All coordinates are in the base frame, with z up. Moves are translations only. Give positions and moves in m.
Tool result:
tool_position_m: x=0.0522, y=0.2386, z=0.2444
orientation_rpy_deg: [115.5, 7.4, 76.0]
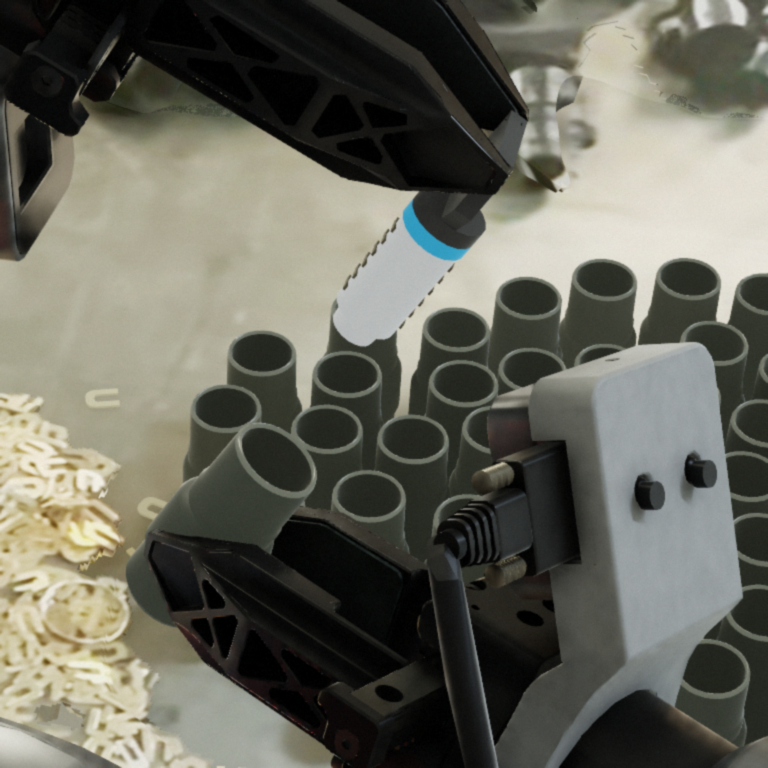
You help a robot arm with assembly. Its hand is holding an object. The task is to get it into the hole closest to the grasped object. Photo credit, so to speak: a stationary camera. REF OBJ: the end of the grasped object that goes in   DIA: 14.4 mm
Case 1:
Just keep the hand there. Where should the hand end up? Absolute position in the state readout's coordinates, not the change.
x=0.0522, y=0.2386, z=0.2444
